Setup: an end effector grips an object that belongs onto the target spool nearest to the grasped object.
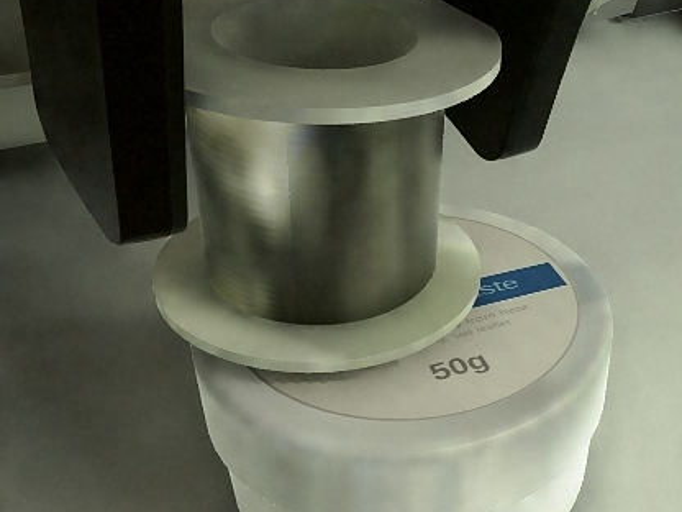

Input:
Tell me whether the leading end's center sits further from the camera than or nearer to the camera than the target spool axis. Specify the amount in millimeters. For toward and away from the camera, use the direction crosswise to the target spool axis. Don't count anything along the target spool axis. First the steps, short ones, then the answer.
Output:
Leading end at [325, 272], target spool at [414, 301]
Gap along the axis ≈ 2.1 mm
Pushed straight on, it lands at [326, 284]
Its miss has a component of 17.9 px further from the camera
Scale that way ≈ 4.06 px/mm
Offset = 17.9 / 4.06 = 4.4 mm
Answer: Further, 4.4 mm
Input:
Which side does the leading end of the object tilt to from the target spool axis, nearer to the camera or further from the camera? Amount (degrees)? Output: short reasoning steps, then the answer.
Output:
Leading end at [325, 272]
30 mm back along its center line: [312, 53]
If it were straight, that would be at [309, 53]
The difference has a component of 0.6 px further from the camera
At about 3.17 px/mm, that's 0.6 / 3.17 = 0.2 mm
Its tail end leans asin(0.2 / 30) = 0° that way
Answer: 0°
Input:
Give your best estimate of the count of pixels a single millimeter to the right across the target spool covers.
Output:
7.4
